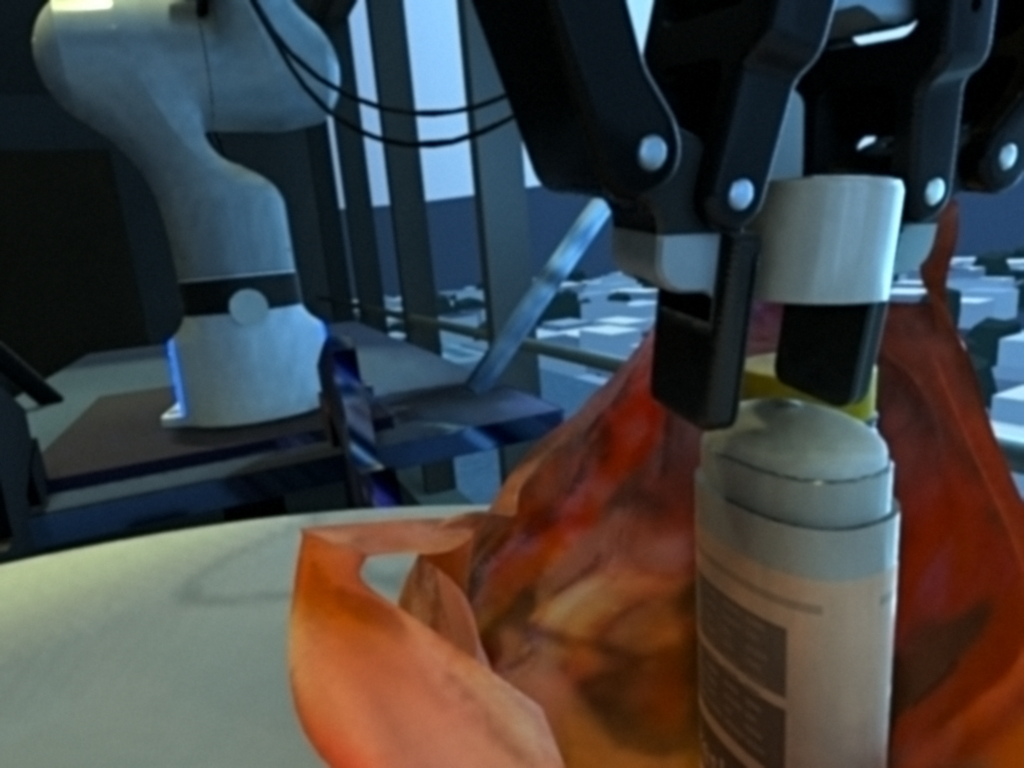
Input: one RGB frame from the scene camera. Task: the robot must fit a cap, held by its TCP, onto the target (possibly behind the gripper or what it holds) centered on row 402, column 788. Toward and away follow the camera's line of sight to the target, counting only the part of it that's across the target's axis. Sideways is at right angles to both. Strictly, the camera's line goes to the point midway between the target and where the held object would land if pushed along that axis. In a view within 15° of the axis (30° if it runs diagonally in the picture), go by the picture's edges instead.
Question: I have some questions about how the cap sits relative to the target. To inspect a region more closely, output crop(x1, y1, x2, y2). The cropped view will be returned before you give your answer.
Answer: crop(570, 80, 970, 480)
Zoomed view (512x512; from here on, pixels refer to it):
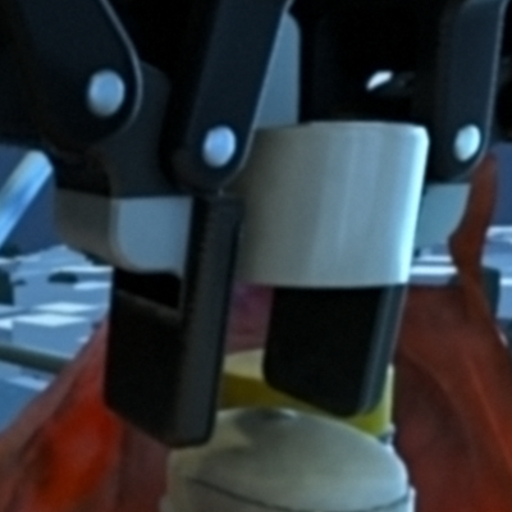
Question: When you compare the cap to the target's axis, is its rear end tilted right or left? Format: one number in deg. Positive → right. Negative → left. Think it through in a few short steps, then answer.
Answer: Leading end at [256, 270]
20 mm back along its center line: [269, 139]
If it were straight, that would be at [257, 140]
The difference has a component of 12.1 px right
At about 7.07 px/mm, that's 12.1 / 7.07 = 1.7 mm
Its rear end leans asin(1.7 / 20) = 5° that way, so its leading end points left
So: 5
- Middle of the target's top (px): [280, 412]
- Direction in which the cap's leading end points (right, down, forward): [0.00, 0.97, 0.25]
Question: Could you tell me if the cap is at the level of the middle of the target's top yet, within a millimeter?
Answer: No
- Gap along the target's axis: 23.8 mm
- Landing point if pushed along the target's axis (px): [255, 413]
